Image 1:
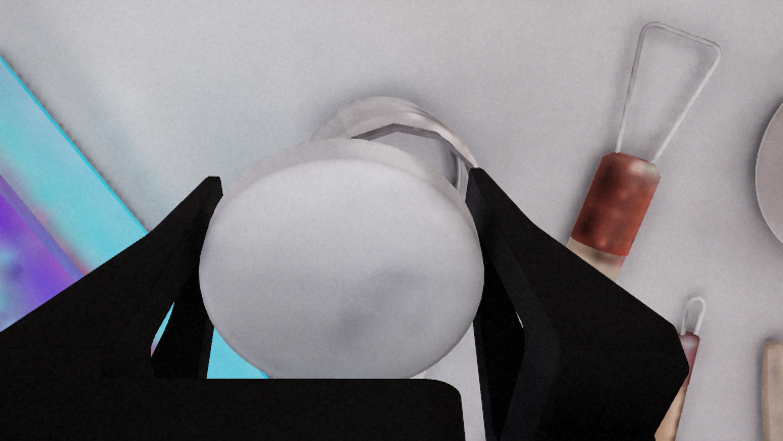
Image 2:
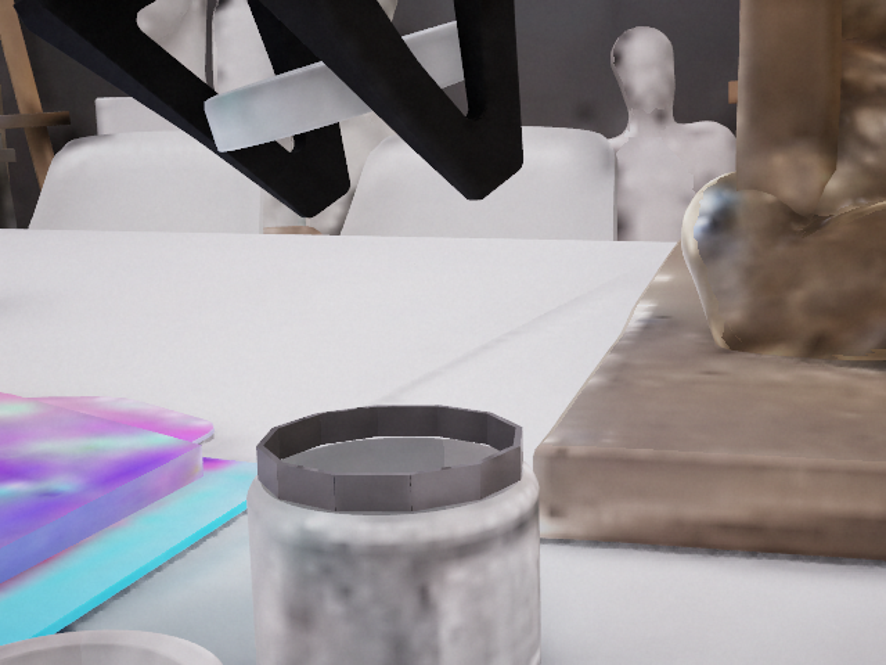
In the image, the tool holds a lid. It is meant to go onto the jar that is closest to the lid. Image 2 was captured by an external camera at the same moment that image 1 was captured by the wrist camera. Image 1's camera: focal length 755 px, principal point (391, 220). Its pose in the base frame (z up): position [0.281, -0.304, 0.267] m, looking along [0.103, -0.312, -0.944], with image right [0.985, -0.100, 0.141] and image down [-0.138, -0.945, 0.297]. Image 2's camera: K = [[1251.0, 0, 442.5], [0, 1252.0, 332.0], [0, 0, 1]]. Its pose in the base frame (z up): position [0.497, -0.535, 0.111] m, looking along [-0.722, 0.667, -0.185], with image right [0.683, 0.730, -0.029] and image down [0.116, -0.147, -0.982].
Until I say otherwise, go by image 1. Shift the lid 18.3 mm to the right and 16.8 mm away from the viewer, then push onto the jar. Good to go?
No. Swing the lid's back end 10 degrees to the right and 12 degrees toward the viewer, pivoting on its leading end. Then make that move, and guide it straight on.
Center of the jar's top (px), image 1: (400, 213)
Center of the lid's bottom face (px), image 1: (343, 261)
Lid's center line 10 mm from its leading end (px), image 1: (342, 288)
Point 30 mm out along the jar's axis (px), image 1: (416, 244)
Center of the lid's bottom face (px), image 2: (355, 107)
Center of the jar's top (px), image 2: (391, 436)
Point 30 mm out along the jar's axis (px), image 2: (385, 290)
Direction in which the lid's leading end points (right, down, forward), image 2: [0.29, 0.93, 0.24]
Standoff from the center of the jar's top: 65.7 mm
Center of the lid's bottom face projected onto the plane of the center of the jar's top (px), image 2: (367, 408)
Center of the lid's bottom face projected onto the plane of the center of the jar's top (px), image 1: (326, 186)

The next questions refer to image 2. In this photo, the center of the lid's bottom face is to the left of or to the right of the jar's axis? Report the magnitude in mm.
4.8 mm left

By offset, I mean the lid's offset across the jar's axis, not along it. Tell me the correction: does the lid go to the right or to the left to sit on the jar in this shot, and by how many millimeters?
To the right, 4.8 millimeters
